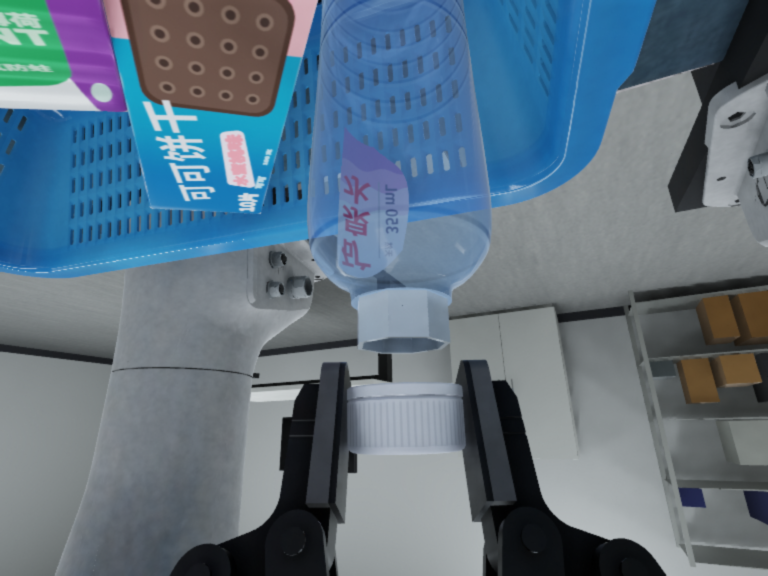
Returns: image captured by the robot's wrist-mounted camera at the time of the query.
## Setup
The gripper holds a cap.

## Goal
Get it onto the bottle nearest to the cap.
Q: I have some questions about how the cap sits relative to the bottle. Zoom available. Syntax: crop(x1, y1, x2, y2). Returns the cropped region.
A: crop(300, 290, 500, 490)
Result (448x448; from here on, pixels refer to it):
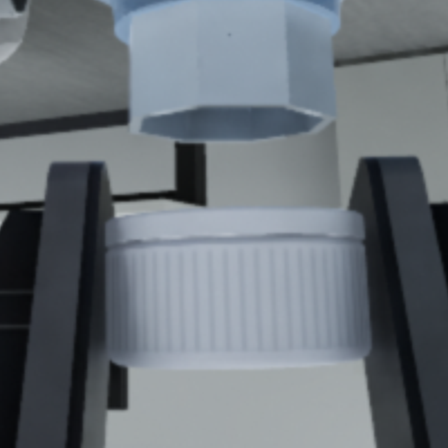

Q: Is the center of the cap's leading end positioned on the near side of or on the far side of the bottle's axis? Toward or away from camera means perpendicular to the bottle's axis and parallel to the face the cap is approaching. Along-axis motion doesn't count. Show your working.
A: Leading end at [233, 219], bottle at [230, 125]
Gap along the axis ≈ 11.4 mm
Pushed straight on, it lands at [230, 131]
Its miss has a component of 5.6 px to the far side
Scale that way ≈ 1.41 px/mm
Offset = 5.6 / 1.41 = 4.0 mm
Answer: far side

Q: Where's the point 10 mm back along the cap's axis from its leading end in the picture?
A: [236, 301]

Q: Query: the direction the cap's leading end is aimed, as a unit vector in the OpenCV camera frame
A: [-0.02, -0.95, 0.32]

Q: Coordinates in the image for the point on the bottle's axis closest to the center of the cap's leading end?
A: [233, 216]

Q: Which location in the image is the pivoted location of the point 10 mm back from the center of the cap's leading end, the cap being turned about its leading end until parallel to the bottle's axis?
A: [236, 301]
